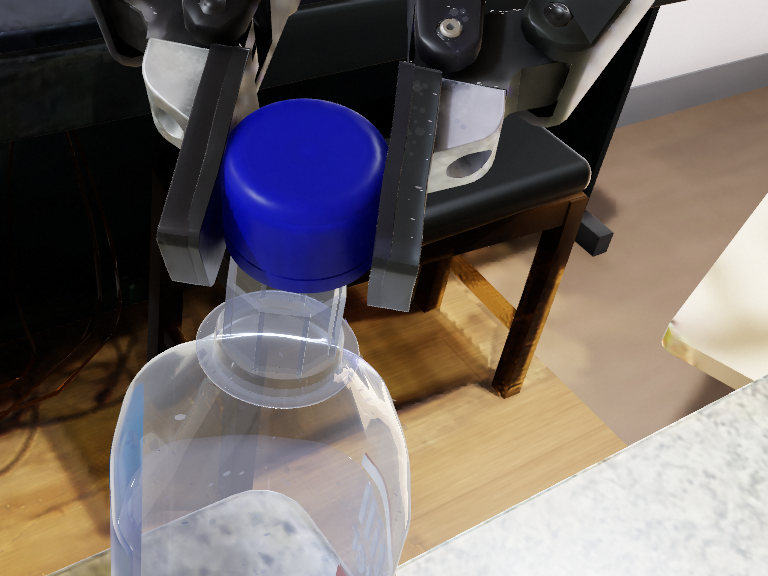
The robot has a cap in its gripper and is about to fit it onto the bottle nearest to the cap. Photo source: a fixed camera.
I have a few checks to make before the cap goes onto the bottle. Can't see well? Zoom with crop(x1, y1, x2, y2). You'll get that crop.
crop(70, 20, 410, 360)
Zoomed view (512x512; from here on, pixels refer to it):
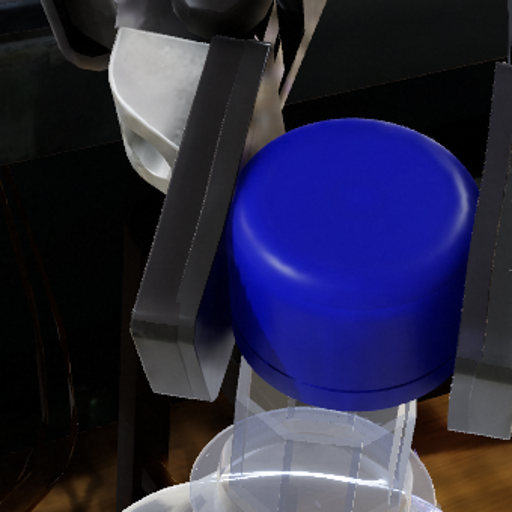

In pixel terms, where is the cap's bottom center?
(353, 315)

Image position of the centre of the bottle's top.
(328, 383)

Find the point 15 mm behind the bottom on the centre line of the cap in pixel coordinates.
(356, 231)

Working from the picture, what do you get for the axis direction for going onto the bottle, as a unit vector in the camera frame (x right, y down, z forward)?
[-0.16, 0.75, 0.64]

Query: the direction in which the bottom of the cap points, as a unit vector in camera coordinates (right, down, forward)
[-0.09, 0.59, 0.81]

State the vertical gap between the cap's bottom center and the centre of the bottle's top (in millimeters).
11.6

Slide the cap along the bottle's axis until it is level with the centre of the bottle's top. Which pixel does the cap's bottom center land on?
(342, 387)

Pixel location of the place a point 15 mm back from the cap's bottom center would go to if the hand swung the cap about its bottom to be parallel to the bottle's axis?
(368, 212)

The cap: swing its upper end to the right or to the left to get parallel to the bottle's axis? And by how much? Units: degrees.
4.0° right

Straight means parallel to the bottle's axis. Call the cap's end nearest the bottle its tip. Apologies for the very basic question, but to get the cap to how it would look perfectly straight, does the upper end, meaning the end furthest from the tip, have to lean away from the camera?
Yes

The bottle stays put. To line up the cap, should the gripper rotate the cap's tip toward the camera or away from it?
Rotate the tip 13.4° toward the camera.

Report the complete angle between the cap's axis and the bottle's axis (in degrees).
14.0
